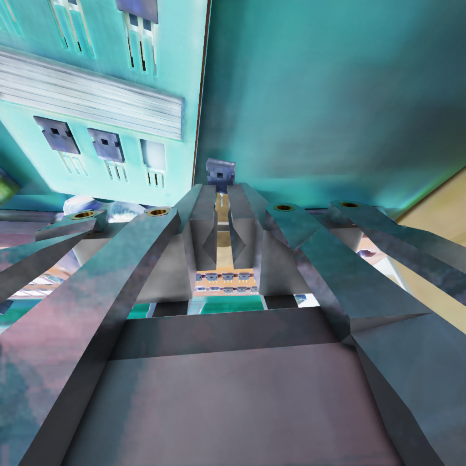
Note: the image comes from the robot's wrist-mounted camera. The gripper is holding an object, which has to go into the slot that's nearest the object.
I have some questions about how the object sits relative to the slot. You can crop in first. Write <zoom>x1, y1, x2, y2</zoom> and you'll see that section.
<zoom>170, 130, 290, 250</zoom>
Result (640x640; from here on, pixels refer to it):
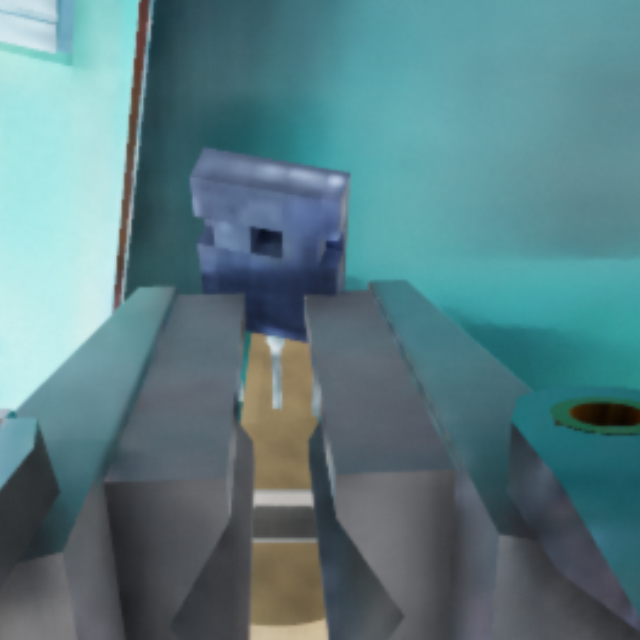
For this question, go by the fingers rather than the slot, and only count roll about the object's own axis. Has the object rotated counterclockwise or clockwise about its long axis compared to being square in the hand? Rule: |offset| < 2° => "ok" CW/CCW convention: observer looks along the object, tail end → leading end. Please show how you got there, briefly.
Across its leading end, its midline runs from (235,399) to (320,415)
Square in the fingers, that would run from (233,408) to (321,406)
So it's rolled about 16° clockwise
Answer: Clockwise
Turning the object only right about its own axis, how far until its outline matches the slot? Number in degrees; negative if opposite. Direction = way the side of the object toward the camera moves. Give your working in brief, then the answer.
Across its leading end, its midline runs from (235,399) to (320,415)
Matched to the slot, that would run from (233,407) to (321,407)
So it's rolled about 14° left
Answer: 14
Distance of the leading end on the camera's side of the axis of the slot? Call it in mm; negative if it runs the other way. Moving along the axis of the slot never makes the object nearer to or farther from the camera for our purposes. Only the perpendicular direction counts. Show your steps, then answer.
Leading end at (277,407), slot at (278,515)
Gap along the axis ≈ 22.8 mm
Pushed straight in, it lands at (280,511)
Its miss has a component of 3.8 px away from the camera
Scale that way ≈ 5.03 px/mm
Offset = 3.8 / 5.03 = 0.8 mm
Answer: -0.8
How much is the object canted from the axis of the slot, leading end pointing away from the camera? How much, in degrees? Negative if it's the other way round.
4
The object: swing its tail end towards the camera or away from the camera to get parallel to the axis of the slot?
Away
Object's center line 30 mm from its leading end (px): (272,227)
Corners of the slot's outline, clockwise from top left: (215,492), (341,492), (343,538), (212,538)
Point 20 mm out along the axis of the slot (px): (276,426)
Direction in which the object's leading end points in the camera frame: [-0.03, 0.53, 0.85]
